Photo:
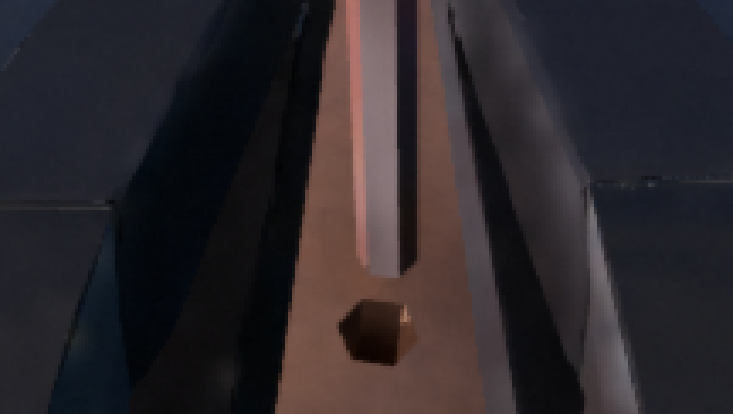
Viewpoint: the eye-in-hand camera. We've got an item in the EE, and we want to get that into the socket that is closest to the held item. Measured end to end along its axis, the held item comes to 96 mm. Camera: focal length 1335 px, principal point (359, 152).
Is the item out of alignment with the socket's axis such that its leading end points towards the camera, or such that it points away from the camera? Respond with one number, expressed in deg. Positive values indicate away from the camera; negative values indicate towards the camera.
-6
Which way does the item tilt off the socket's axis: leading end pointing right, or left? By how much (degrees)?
Right, 5°
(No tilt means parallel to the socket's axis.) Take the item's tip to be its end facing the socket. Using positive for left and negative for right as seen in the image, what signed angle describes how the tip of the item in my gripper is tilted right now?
-5°
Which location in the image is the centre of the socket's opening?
(378, 332)
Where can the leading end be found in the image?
(387, 259)
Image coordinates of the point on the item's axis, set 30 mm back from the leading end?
(384, 52)
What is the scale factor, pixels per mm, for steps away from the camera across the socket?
6.8
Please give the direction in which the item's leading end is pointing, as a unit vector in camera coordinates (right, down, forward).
[0.02, 0.74, 0.67]
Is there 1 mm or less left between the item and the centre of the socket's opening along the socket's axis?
No
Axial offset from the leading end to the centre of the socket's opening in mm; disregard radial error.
14.6 mm
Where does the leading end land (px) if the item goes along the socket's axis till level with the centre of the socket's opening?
(378, 330)
